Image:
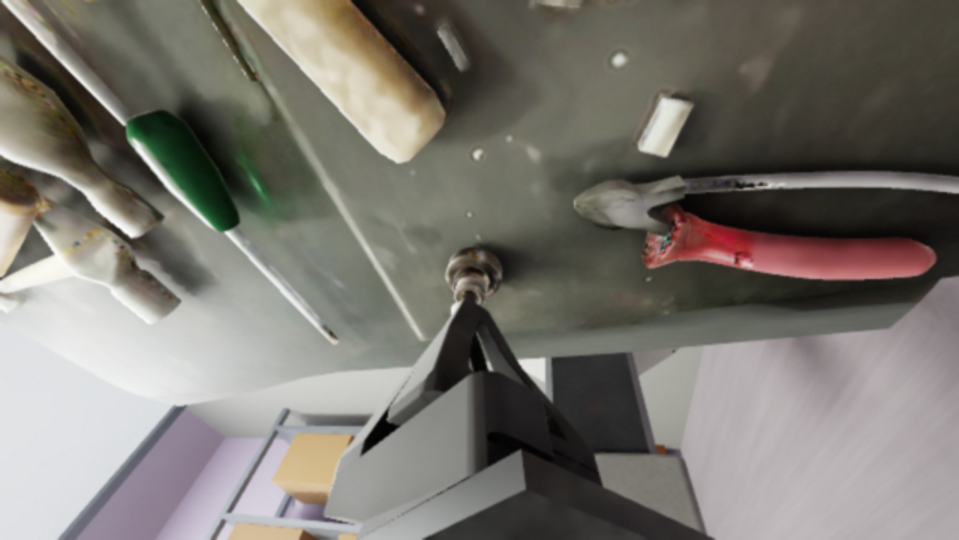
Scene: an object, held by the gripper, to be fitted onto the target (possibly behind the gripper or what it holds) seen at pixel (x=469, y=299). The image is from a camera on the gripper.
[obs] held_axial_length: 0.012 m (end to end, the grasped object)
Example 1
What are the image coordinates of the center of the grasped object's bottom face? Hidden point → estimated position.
(462,307)

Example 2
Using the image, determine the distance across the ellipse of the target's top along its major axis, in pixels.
32 px

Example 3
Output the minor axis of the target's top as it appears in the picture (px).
22 px

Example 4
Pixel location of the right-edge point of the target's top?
(485,302)

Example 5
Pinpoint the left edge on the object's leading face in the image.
(450,307)

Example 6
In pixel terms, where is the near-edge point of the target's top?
(472,287)

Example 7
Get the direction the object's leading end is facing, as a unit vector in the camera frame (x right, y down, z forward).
[-0.16, -0.67, 0.72]

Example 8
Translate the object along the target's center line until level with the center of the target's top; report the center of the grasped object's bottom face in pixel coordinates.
(465,296)

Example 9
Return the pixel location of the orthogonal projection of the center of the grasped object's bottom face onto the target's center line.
(466,310)

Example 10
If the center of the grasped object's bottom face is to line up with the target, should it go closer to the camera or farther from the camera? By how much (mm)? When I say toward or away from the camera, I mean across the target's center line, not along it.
farther, 1.4 mm
